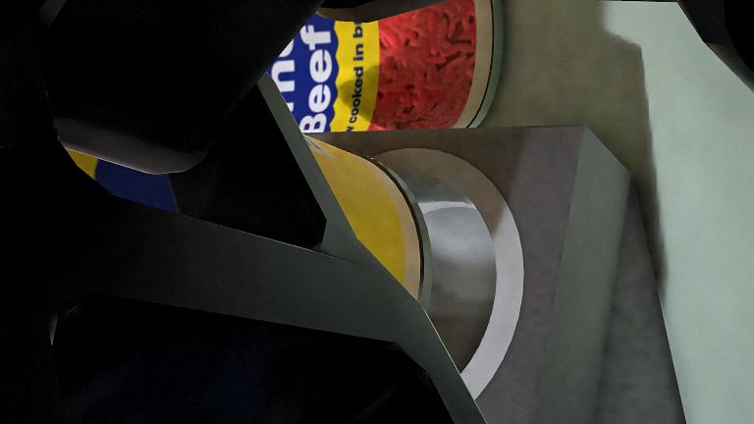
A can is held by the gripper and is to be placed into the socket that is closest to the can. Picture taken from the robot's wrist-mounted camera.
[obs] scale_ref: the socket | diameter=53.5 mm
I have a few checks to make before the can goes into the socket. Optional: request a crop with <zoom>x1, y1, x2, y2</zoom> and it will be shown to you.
<zoom>140, 24, 540, 424</zoom>
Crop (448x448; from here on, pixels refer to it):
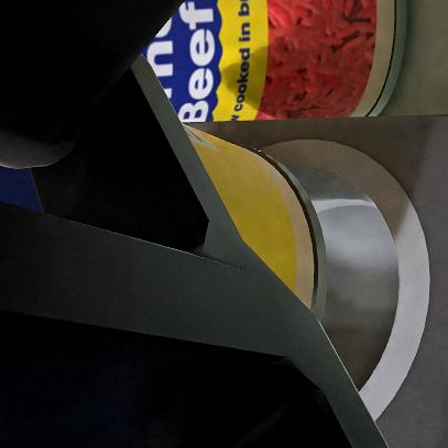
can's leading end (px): [203, 285]
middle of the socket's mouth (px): [271, 298]
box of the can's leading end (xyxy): [98, 143, 327, 436]
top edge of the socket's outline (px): [326, 170]
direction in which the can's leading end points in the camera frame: [0.59, 0.19, 0.79]
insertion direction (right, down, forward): [0.56, 0.32, 0.77]
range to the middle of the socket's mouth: 17.8 cm
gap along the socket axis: 14.7 mm
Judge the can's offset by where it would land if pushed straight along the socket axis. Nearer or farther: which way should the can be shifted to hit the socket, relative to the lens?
Nearer
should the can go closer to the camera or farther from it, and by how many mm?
closer to the camera, 4.2 mm
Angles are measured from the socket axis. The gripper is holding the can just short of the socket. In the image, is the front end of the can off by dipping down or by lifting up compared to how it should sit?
up
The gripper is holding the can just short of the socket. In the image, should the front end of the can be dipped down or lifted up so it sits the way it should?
down
